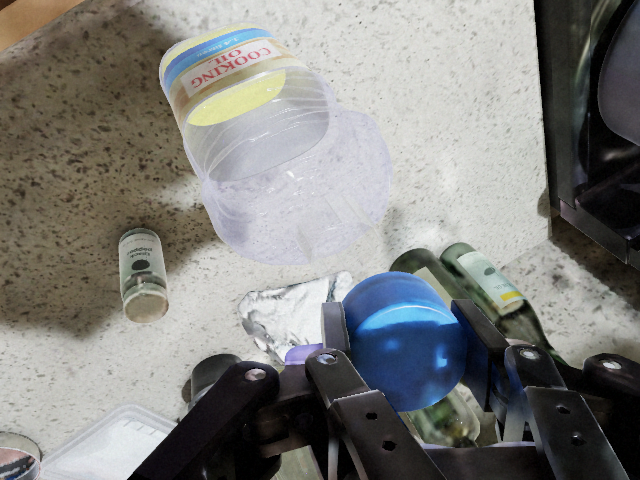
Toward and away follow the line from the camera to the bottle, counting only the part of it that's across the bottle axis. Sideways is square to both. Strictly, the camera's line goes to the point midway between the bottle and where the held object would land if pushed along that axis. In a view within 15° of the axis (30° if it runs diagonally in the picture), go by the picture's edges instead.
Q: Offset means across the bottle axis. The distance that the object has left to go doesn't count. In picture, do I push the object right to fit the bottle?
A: Yes

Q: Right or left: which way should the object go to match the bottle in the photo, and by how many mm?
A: Right, 0.8 mm

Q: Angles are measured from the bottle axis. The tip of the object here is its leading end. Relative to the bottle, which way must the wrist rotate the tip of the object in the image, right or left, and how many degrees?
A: Left, 5 degrees

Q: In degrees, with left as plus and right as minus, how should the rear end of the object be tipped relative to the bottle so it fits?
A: -5°

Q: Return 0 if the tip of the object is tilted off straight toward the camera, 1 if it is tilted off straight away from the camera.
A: 1

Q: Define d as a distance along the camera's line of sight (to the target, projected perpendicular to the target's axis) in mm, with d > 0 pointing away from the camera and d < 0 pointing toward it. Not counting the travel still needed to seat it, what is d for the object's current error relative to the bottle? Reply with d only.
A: -5.6
